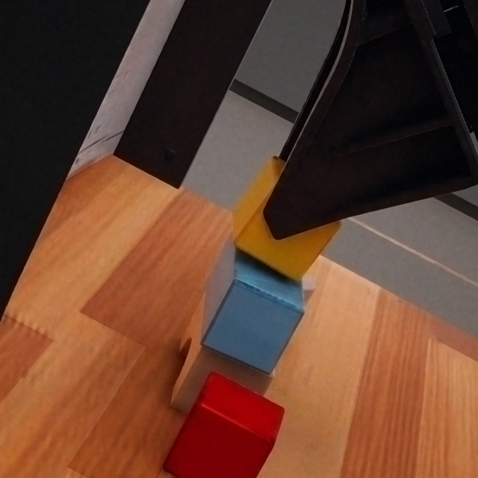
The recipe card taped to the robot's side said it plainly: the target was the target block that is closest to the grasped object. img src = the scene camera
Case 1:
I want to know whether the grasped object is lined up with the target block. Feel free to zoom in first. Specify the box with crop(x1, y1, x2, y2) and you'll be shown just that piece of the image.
crop(150, 190, 310, 350)
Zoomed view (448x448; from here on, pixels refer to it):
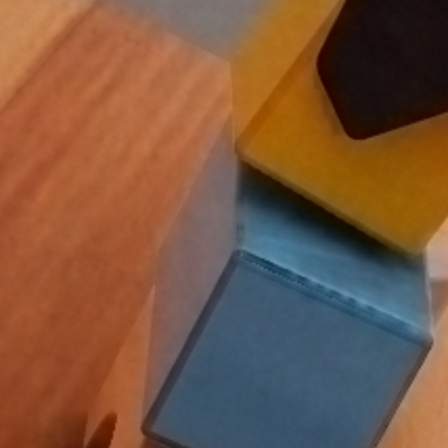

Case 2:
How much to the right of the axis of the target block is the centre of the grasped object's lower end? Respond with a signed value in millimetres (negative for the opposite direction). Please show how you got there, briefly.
Bottom at (317, 163), target block at (335, 206)
Gap along the axis ≈ 4.4 mm
Pushed straight on, it lands at (303, 190)
Its miss has a component of 36.0 px to the left
Scale that way ≈ 7.42 px/mm
Offset = 36.0 / 7.42 = 4.9 mm
=> -4.9

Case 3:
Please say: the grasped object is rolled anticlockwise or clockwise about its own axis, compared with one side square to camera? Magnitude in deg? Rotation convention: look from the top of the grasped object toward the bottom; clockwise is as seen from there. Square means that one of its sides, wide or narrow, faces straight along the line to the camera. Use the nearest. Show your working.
Across its bottom, its midline runs from (226, 109) to (406, 217)
Square to the camera, that would run from (229, 98) to (405, 228)
So it's rolled about 16° anticlockwise
=> 16 degrees anticlockwise

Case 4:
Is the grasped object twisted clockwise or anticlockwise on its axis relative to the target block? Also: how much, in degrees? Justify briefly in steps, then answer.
Across its bottom, its midline runs from (226, 109) to (406, 217)
Matched to the target block, that would run from (226, 106) to (407, 219)
So it's rolled about 3° anticlockwise
=> 3 degrees anticlockwise

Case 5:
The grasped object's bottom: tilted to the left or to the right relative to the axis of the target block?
left

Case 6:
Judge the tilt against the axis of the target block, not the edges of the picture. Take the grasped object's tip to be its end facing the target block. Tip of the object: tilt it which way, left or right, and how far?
8° to the right
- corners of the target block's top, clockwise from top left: (242, 84), (424, 166), (438, 342), (234, 250)
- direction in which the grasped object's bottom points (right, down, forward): [-0.56, 0.76, 0.33]
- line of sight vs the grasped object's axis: 71 degrees
